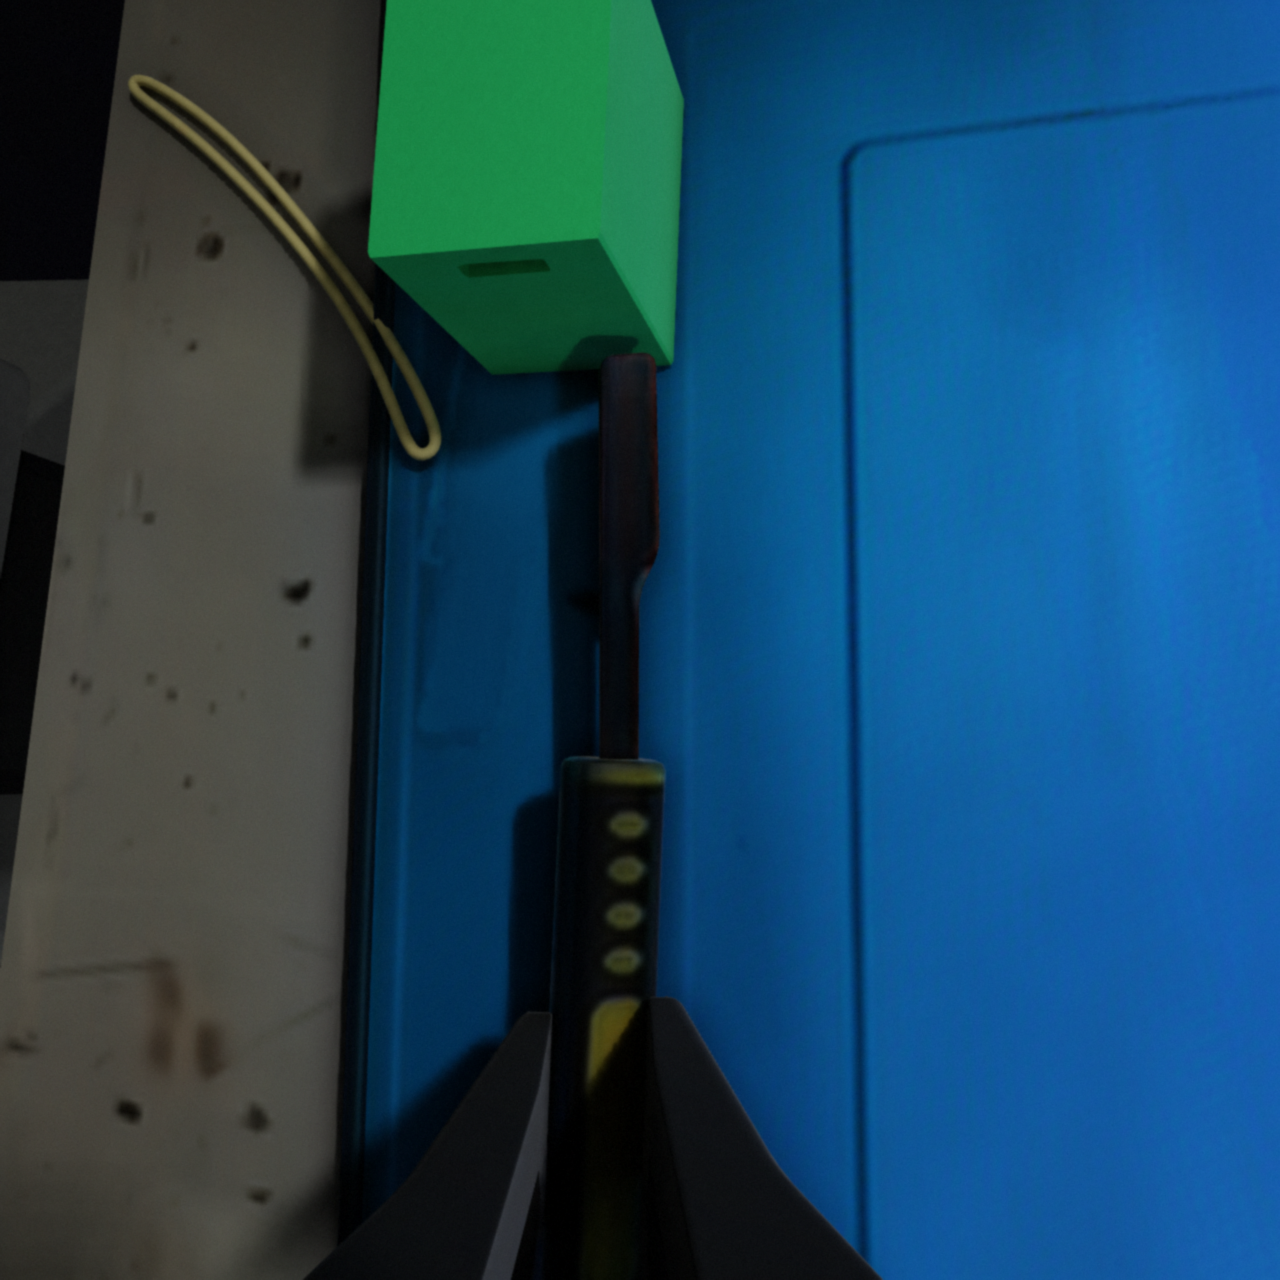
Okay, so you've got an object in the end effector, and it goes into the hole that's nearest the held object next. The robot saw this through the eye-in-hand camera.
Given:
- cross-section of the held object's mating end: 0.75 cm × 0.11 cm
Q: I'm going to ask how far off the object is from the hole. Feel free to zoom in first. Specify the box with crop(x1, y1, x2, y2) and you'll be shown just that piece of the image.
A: crop(420, 170, 860, 610)
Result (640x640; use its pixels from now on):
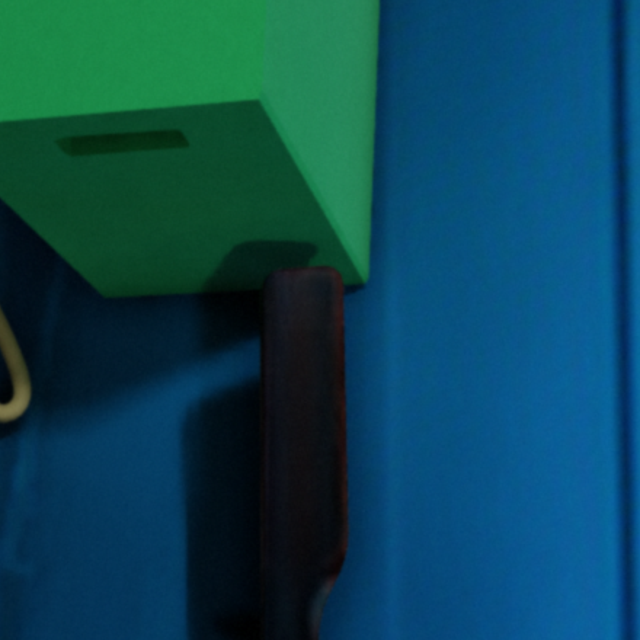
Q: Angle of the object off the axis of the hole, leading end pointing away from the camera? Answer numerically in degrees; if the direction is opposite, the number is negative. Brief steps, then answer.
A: If it were straight, the object would be seen about 68° from end-on
It's seen about 71° from end-on
Its rear end leans 71 - 68 = 3° away from the camera, so its leading end points towards the camera
Answer: -3
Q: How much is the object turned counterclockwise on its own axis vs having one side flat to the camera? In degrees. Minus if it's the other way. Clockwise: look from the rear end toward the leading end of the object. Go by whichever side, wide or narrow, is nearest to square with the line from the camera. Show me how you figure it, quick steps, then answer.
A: Across its leading end, its midline runs from (266, 258) to (342, 269)
Square to the camera, that would run from (264, 262) to (344, 265)
So it's rolled about 16° clockwise
Answer: -16
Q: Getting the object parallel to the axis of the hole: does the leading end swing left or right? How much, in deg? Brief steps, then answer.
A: Leading end at (304, 264)
20 mm back along its center line: (294, 527)
If it were straight, that would be at (293, 525)
The difference has a component of 2.7 px right
At about 13.49 px/mm, that's 2.7 / 13.49 = 0.2 mm
Its rear end leans asin(0.2 / 20) = 1° that way, so its leading end points left
Answer: 1° right
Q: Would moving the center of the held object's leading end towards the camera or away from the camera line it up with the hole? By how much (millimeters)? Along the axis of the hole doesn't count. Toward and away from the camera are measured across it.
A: 10.1 mm towards
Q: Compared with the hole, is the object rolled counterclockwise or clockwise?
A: Clockwise
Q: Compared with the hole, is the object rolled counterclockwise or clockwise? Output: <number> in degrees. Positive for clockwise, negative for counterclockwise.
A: 31
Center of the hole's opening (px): (121, 142)
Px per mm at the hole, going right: 14.8
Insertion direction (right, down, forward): [0.04, -0.99, 0.11]
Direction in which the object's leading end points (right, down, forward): [0.04, -1.00, 0.06]
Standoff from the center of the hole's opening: 3.5 mm
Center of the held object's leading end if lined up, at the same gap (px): (118, 192)
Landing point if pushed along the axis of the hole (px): (306, 219)
